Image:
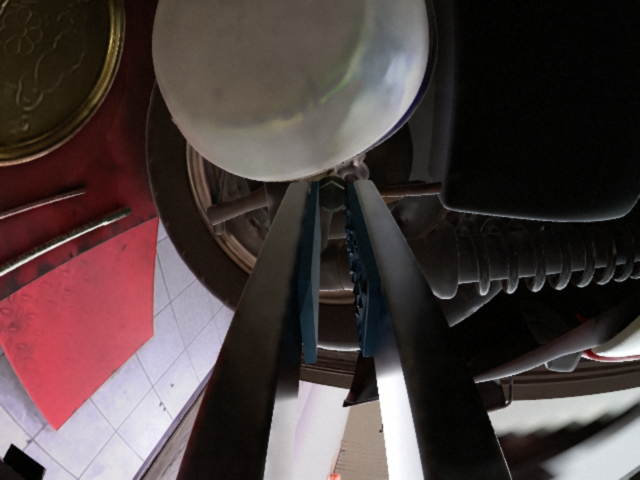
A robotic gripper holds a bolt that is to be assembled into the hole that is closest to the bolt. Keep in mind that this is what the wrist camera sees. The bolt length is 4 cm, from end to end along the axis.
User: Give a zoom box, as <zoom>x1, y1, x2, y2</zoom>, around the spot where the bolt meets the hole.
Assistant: <zoom>270, 110, 370, 210</zoom>
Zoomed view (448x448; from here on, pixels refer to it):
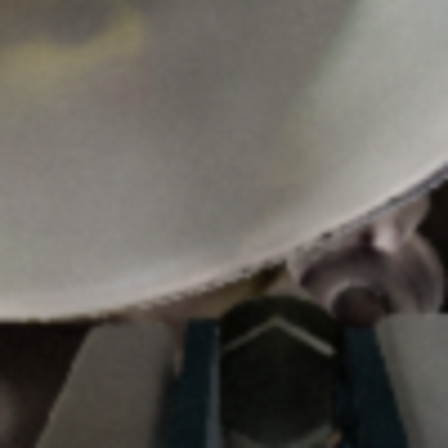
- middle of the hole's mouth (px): [356, 312]
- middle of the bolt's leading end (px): [288, 313]
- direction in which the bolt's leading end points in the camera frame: [0.07, -0.33, 0.94]
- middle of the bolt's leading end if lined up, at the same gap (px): [323, 347]
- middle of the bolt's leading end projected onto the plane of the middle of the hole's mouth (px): [326, 283]
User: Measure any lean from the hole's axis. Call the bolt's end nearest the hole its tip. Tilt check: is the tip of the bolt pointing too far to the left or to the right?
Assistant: left
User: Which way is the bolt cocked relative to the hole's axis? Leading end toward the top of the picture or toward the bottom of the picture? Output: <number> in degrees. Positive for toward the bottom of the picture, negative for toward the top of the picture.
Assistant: 2.4
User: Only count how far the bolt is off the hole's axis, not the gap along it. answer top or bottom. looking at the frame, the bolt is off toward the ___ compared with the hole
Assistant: top
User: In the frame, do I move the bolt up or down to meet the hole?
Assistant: down
